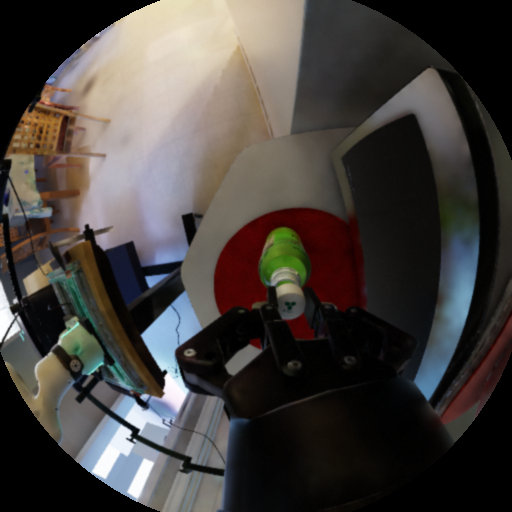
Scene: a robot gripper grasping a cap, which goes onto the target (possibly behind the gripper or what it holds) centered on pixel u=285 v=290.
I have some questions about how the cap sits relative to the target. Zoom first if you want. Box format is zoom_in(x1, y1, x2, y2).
zoom_in(230, 240, 330, 340)
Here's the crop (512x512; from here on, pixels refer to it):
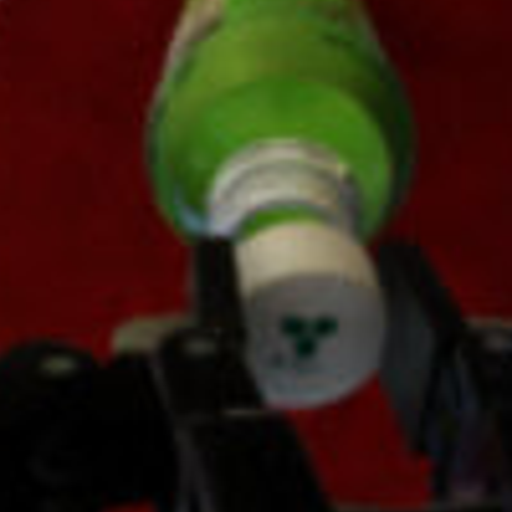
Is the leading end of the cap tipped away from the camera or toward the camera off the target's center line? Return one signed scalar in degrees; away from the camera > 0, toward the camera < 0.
-4
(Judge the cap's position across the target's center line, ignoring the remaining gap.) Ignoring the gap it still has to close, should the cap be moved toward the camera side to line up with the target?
Yes
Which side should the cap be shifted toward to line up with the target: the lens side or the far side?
the lens side
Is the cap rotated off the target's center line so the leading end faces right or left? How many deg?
Left, 5 deg
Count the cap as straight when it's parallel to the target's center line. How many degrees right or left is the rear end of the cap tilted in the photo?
5° right.
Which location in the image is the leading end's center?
[294, 289]
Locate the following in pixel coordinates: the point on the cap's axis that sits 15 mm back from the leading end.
[305, 335]
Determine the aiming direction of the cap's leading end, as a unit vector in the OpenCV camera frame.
[0.02, -0.34, 0.94]
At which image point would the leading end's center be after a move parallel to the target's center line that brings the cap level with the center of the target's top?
[294, 280]
